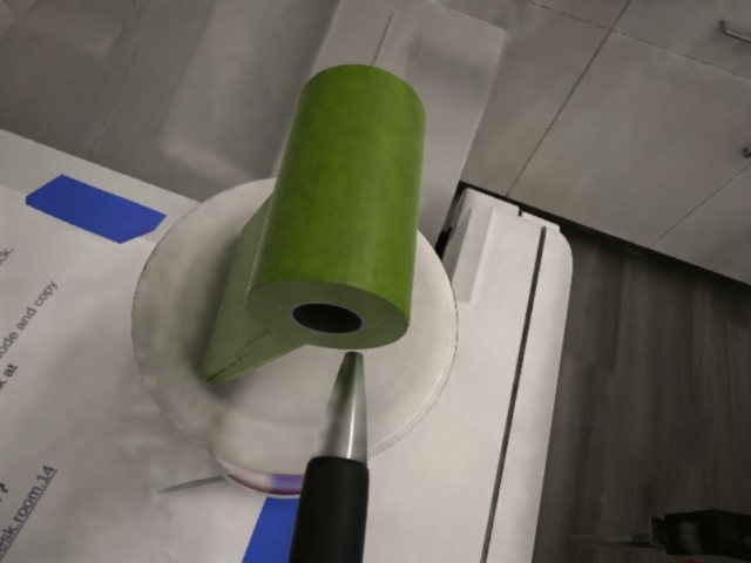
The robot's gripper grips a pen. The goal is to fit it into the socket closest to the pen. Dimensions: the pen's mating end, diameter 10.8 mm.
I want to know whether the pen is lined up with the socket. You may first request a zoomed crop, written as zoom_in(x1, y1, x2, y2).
zoom_in(210, 243, 530, 563)
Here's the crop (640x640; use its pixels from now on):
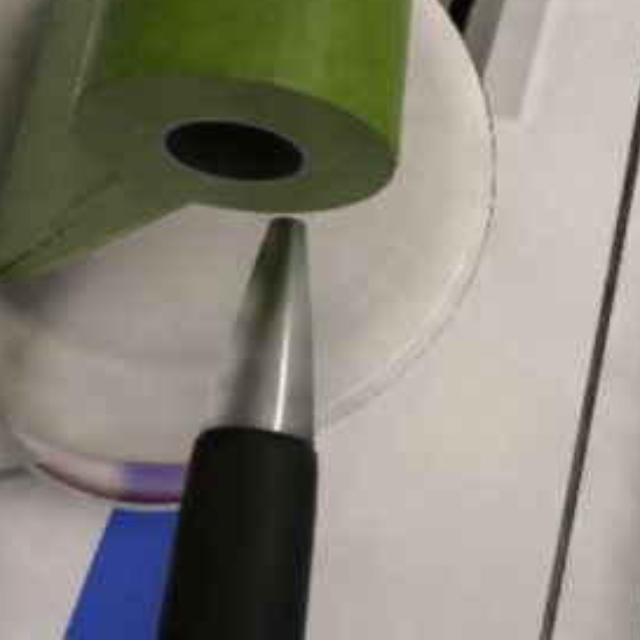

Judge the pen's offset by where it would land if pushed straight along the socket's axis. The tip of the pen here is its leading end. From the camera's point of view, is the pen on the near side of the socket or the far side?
The far side.

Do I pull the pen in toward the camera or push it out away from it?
Pull it in toward the camera, 8 mm.

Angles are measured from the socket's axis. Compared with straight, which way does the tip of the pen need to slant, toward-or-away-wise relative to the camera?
Toward the camera

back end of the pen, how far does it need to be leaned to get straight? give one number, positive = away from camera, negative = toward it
+4°
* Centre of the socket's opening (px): [234, 152]
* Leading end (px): [287, 224]
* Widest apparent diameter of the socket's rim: 140 px
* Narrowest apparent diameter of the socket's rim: 55 px
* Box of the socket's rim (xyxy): [165, 121, 303, 181]
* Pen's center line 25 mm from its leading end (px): [246, 524]
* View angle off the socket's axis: 67 degrees
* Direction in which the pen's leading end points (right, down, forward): [0.10, -0.83, 0.54]
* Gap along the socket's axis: 3 mm
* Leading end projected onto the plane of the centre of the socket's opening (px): [291, 195]
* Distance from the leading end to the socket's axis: 10 mm
